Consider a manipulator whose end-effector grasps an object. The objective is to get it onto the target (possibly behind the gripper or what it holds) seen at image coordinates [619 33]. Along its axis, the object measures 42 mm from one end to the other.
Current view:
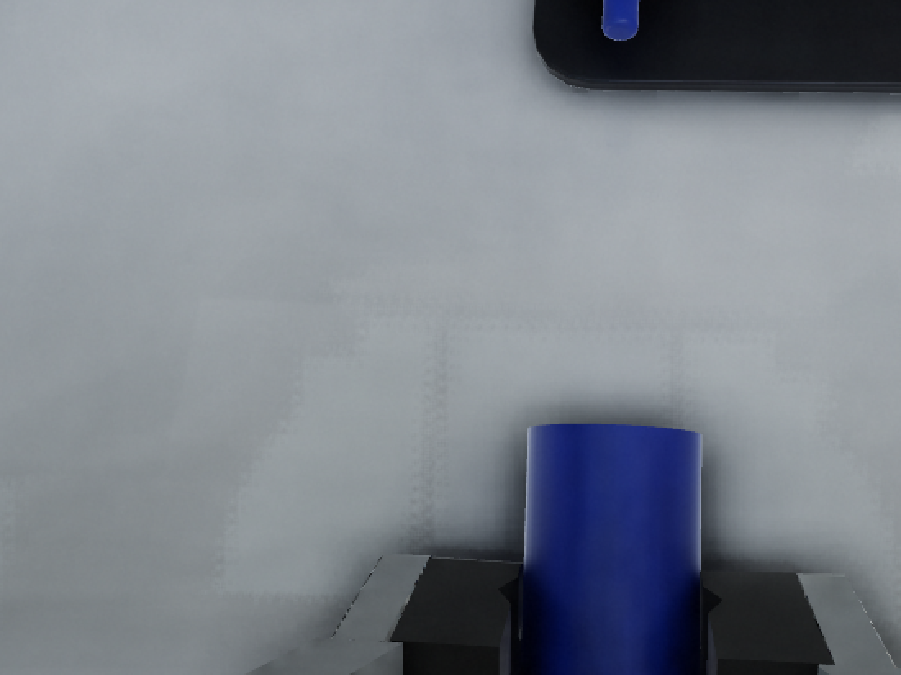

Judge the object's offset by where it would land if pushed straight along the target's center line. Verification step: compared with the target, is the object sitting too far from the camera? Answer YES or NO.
YES
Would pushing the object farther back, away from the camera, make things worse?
Yes
